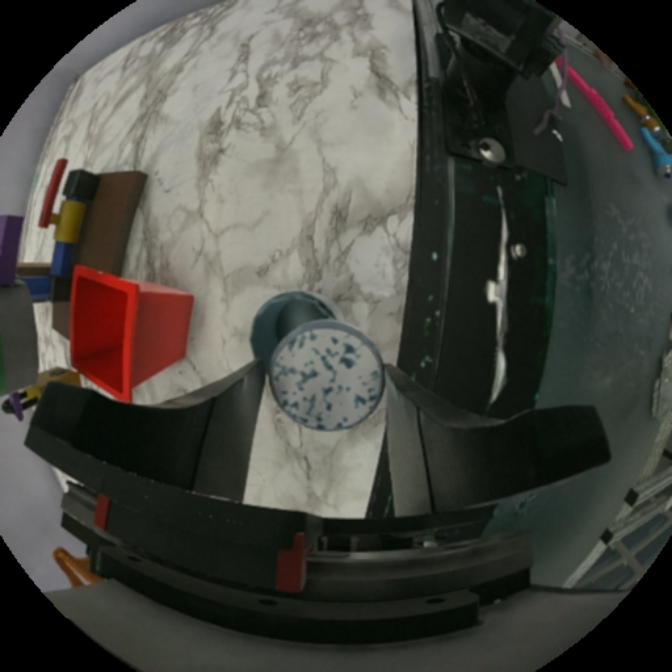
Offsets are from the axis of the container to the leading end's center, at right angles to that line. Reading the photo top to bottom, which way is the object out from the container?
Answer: Toward the bottom
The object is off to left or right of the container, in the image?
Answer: Right
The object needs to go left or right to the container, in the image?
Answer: Left
